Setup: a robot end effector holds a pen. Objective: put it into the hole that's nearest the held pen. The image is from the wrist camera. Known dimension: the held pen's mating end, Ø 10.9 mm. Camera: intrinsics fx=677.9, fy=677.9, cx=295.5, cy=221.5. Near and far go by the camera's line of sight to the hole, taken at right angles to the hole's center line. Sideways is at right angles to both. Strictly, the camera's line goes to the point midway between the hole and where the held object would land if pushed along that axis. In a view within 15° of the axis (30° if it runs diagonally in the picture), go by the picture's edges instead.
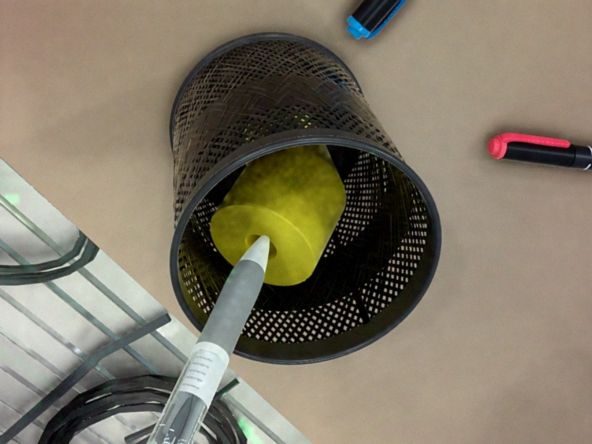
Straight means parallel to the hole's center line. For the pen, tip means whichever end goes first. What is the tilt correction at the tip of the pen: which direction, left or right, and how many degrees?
Right, 4°
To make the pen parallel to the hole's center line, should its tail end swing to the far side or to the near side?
far side
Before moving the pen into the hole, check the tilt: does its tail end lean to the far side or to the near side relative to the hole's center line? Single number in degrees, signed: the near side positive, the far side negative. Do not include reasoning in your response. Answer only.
8
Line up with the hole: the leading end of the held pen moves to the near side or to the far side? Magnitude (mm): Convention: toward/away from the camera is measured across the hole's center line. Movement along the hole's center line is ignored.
far side, 9.3 mm
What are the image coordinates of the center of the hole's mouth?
(260, 247)
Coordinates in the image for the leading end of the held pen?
(265, 238)
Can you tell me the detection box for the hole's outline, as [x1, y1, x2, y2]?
[245, 234, 276, 259]
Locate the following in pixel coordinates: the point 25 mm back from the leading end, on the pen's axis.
(240, 290)
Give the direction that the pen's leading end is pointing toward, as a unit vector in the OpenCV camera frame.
[0.27, -0.63, 0.73]
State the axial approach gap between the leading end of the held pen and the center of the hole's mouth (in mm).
2.8 mm
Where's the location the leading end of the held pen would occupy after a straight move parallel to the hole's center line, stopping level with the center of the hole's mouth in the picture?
(268, 232)
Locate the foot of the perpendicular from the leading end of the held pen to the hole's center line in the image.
(257, 252)
